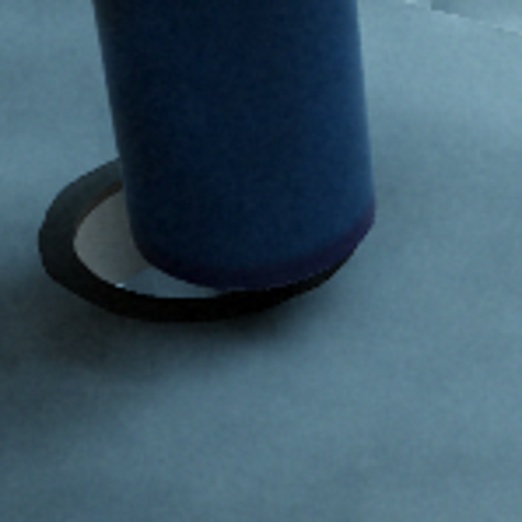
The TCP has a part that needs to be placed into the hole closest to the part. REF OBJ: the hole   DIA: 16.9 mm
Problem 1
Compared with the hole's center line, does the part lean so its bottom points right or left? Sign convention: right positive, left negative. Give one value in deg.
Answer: 2
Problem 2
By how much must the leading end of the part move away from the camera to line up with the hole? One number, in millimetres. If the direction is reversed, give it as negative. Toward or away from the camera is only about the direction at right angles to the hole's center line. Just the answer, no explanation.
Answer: 6.0
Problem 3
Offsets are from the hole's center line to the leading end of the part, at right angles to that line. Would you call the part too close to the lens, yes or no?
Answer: Yes
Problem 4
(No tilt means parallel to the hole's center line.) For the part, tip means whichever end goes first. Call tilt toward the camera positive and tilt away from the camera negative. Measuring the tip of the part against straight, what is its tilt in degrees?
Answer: -3°
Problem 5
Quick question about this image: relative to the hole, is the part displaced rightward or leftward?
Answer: It's displaced rightward.
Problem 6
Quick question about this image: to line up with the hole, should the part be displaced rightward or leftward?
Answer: It should be displaced leftward.
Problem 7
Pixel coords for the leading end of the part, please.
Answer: (254, 218)
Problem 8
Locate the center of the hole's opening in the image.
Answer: (200, 225)
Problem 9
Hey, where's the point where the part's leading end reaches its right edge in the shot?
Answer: (377, 204)
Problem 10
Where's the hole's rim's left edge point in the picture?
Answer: (72, 236)
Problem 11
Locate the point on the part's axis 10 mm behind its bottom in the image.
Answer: (236, 89)
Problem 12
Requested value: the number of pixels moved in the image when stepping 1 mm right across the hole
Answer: 14.9
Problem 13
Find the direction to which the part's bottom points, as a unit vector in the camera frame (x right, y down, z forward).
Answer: [0.09, 0.72, 0.69]
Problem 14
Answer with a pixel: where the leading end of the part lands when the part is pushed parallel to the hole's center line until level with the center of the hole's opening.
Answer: (258, 271)
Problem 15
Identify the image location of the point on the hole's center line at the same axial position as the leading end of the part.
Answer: (195, 174)
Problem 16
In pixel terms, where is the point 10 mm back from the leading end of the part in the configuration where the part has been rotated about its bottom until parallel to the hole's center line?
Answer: (243, 83)
